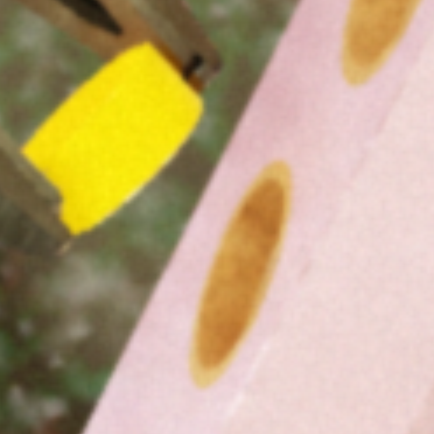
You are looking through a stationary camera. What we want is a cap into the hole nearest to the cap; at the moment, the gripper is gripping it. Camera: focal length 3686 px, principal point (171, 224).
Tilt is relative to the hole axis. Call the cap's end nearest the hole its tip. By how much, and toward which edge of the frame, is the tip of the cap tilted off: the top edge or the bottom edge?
25° toward the bottom edge
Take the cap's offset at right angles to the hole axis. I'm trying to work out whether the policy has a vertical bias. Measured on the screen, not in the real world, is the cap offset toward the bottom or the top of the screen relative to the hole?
Top
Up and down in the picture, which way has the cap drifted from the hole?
Up
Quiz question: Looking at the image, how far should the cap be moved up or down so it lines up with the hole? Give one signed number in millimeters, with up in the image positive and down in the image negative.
-8.9 mm
